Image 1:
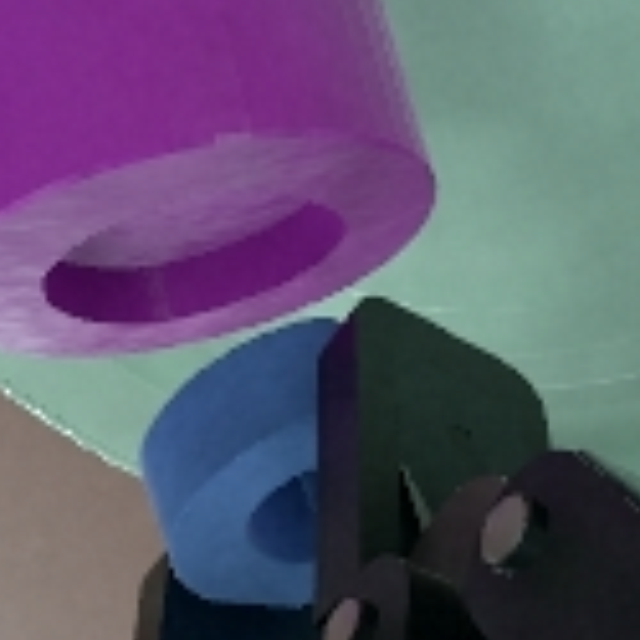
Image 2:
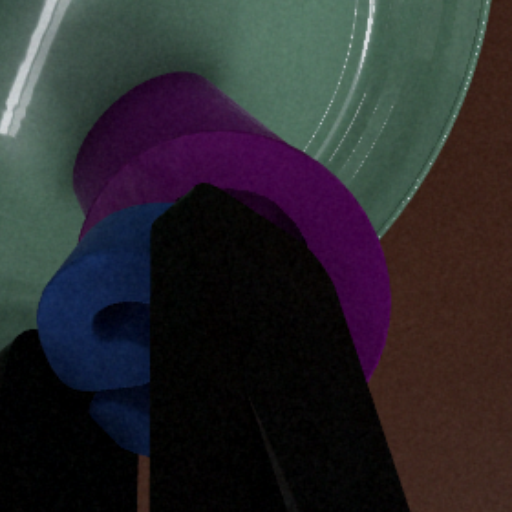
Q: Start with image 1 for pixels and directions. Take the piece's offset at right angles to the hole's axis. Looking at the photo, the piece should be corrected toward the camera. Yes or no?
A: Yes
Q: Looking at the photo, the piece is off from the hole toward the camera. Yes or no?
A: No
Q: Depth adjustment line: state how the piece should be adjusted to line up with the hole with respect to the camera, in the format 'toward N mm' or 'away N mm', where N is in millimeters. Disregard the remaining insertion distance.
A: toward 2 mm
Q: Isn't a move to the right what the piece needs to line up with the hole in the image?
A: No
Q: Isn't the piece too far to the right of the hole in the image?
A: Yes
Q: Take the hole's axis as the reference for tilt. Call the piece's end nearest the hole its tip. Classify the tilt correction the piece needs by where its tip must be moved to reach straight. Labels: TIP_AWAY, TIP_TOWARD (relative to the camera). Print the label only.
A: TIP_TOWARD
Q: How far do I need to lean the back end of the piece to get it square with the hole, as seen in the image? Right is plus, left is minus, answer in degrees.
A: -6°
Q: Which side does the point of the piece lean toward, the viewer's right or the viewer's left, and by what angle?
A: The viewer's left, 6°
